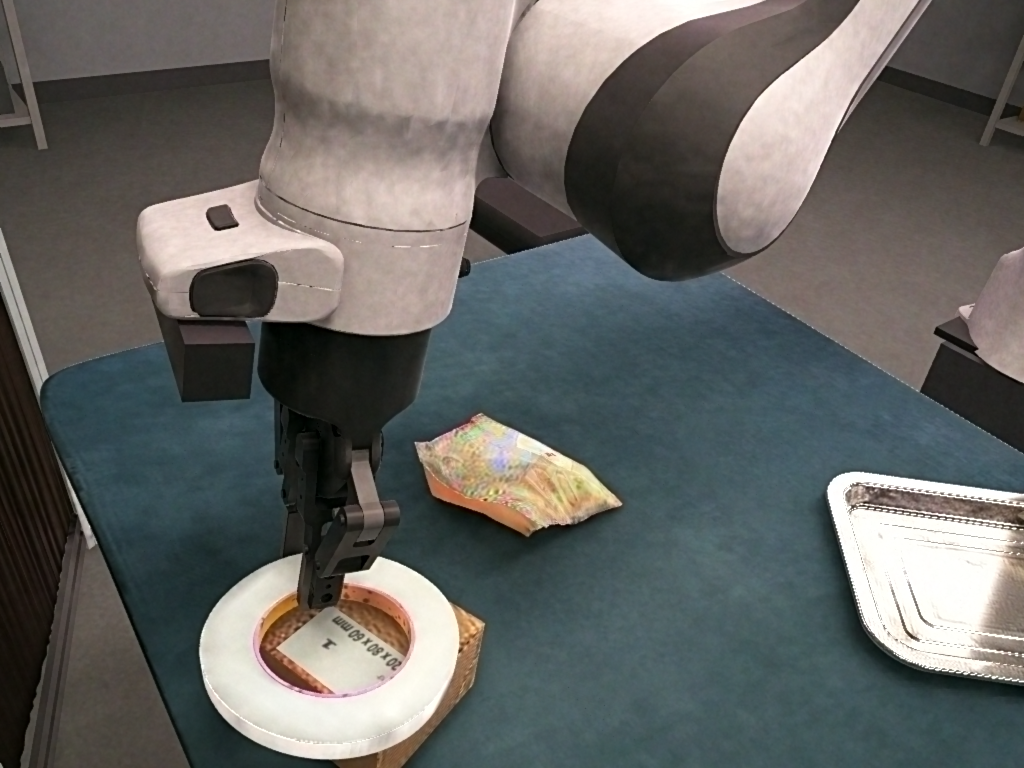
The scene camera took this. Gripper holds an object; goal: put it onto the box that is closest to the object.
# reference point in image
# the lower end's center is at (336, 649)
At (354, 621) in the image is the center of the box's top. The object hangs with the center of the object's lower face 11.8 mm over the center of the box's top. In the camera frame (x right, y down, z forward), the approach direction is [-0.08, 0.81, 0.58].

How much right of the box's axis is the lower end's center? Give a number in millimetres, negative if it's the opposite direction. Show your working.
Lower end at (336, 649), box at (354, 621)
Gap along the axis ≈ 11.8 mm
Pushed straight on, it lands at (336, 664)
Its miss has a component of 19.5 px left
Scale that way ≈ 1.95 px/mm
Offset = 19.5 / 1.95 = 10.0 mm
Answer: -10.0
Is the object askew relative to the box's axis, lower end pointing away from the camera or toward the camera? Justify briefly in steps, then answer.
Lower end at (336, 649)
10 mm back along its center line: (337, 635)
If it were straight, that would be at (335, 636)
The difference has a component of 1.2 px away from the camera
At about 1.64 px/mm, that's 1.2 / 1.64 = 0.7 mm
Its upper end leans asin(0.7 / 10) = 4° that way, so its lower end points toward the camera
Answer: Toward
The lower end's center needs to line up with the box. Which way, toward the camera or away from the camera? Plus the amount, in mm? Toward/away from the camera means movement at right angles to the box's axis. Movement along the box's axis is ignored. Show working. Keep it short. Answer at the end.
Lower end at (336, 649), box at (354, 621)
Gap along the axis ≈ 11.8 mm
Pushed straight on, it lands at (336, 664)
Its miss has a component of 41.2 px toward the camera
Scale that way ≈ 1.57 px/mm
Offset = 41.2 / 1.57 = 26.2 mm
Answer: 26.2 mm away
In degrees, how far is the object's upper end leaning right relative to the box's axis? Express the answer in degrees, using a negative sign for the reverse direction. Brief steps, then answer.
Lower end at (336, 649)
10 mm back along its center line: (337, 635)
If it were straight, that would be at (335, 636)
The difference has a component of 2.6 px right
At about 2.06 px/mm, that's 2.6 / 2.06 = 1.3 mm
Its upper end leans asin(1.3 / 10) = 7° that way, so its lower end points left
Answer: 7
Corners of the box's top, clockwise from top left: (218, 619), (334, 528), (486, 622), (379, 738)
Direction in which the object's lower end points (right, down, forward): [-0.19, 0.85, 0.49]
